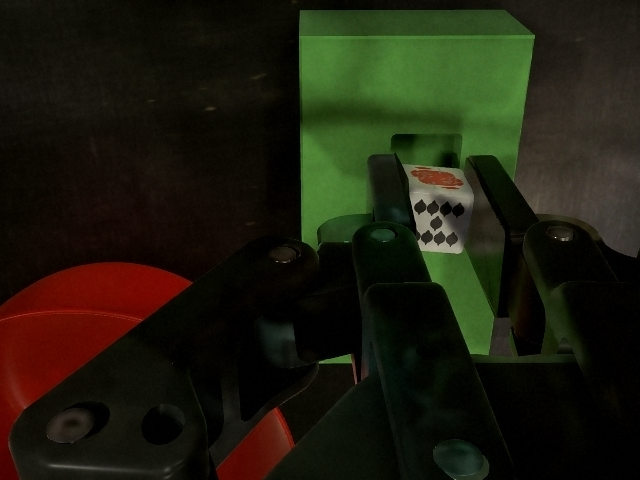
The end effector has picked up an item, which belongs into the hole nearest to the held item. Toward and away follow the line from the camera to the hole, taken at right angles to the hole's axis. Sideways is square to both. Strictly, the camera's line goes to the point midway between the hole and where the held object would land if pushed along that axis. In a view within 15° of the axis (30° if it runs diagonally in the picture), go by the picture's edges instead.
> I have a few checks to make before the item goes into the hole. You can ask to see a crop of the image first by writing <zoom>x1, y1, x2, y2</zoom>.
<zoom>380, 80, 530, 230</zoom>
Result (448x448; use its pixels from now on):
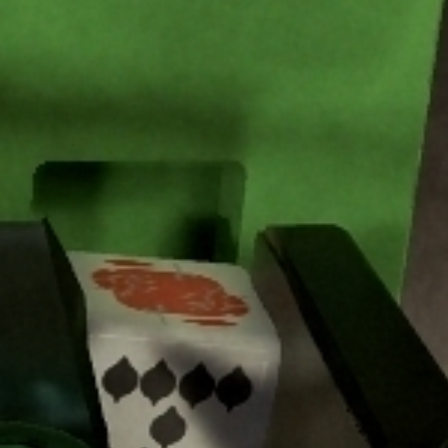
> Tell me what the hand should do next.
Turn the item 5.6 degrees anticlockwise, as seen from its back end. Shift the item 2.0 mm to the right and 1.7 mm toward the viewer. Then guide it straight in.
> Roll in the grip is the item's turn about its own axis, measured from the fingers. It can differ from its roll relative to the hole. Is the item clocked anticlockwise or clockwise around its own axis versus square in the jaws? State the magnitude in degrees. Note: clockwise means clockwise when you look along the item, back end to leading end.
5.0 degrees clockwise
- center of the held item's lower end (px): [135, 341]
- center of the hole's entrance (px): [132, 260]
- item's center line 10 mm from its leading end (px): [154, 394]
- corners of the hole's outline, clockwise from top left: [31, 161], [248, 160], [228, 354], [21, 355]
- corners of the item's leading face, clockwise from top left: [54, 244], [248, 261], [212, 433], [26, 418]
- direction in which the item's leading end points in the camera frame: [-0.02, -0.48, 0.88]
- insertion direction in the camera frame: [-0.02, -0.49, 0.87]
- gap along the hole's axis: 11.5 mm
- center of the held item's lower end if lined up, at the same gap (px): [152, 315]
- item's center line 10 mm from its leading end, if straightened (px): [153, 395]
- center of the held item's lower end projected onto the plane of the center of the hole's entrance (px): [116, 284]
